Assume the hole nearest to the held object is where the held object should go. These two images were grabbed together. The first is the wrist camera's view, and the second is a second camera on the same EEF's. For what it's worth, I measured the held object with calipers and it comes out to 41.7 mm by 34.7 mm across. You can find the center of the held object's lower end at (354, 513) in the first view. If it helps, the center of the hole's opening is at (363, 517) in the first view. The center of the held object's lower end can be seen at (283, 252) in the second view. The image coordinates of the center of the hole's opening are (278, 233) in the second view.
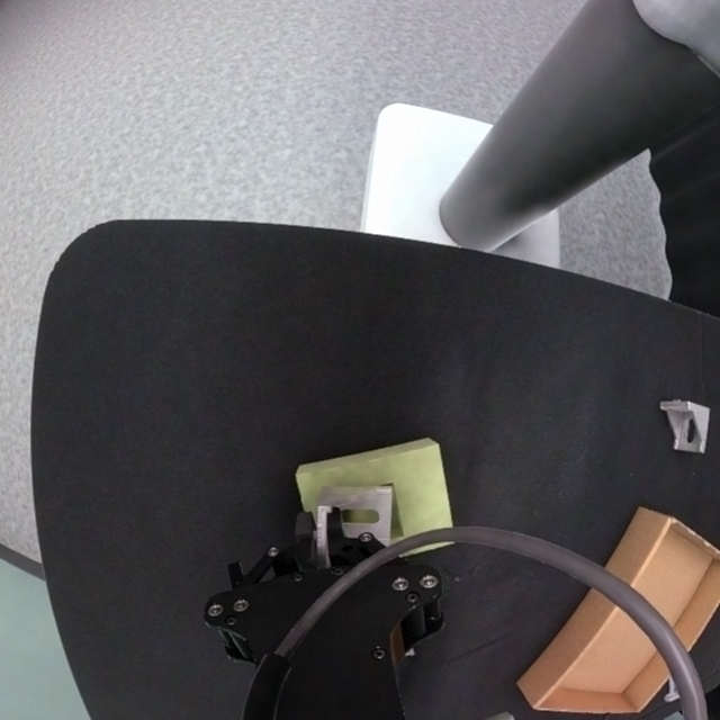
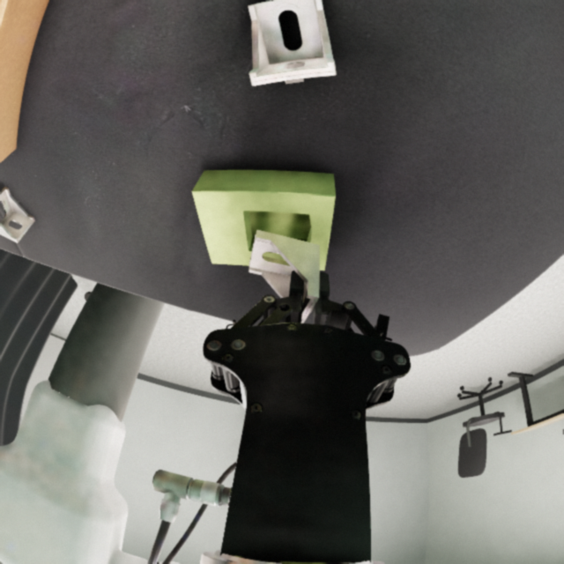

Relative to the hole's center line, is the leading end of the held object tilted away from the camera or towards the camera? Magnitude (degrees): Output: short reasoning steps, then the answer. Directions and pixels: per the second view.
If it were straight, the held object would be seen about 46° from end-on
It's seen about 48° from end-on
Its rear end leans 48 - 46 = 2° away from the camera, so its leading end points towards the camera
Answer: Towards, 2°
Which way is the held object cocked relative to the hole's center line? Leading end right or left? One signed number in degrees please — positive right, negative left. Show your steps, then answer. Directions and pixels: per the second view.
Leading end at (283, 252)
30 mm back along its center line: (279, 290)
If it were straight, that would be at (279, 289)
The difference has a component of 0.0 px right
At about 1.72 px/mm, that's 0.0 / 1.72 = 0.0 mm
Its rear end leans asin(0.0 / 30) = 0° that way
Answer: 0
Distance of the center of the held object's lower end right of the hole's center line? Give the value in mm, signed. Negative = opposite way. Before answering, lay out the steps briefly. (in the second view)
Leading end at (283, 252), hole at (278, 233)
Gap along the axis ≈ 9.6 mm
Pushed straight in, it lands at (285, 242)
Its miss has a component of 8.0 px right
Scale that way ≈ 1.51 px/mm
Offset = 8.0 / 1.51 = 5.3 mm
Answer: 5.3
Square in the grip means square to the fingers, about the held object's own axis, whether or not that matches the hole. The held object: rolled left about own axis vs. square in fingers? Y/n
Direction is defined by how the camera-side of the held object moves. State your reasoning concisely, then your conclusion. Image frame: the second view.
Across its leading end, its midline runs from (256, 246) to (310, 258)
Square in the fingers, that would run from (256, 250) to (311, 255)
So it's rolled about 12° right
Answer: No
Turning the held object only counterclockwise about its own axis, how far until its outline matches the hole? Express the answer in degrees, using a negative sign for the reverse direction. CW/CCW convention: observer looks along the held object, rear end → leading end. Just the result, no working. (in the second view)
13
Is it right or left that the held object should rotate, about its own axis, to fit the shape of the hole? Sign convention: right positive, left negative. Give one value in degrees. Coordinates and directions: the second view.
-13
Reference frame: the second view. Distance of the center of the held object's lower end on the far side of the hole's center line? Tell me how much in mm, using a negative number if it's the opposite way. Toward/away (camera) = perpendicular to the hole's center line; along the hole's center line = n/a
6.9
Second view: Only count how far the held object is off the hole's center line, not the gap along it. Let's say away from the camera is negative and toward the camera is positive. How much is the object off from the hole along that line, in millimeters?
-6.9 mm
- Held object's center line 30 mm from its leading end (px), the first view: (357, 532)
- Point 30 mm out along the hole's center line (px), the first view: (367, 537)
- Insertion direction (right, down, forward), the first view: [-0.06, 0.06, 1.00]
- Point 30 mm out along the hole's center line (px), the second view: (272, 268)
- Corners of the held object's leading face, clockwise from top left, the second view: (257, 242), (312, 254), (308, 262), (255, 250)
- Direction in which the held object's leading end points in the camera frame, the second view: [0.10, -0.80, 0.59]
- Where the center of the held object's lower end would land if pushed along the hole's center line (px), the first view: (353, 508)
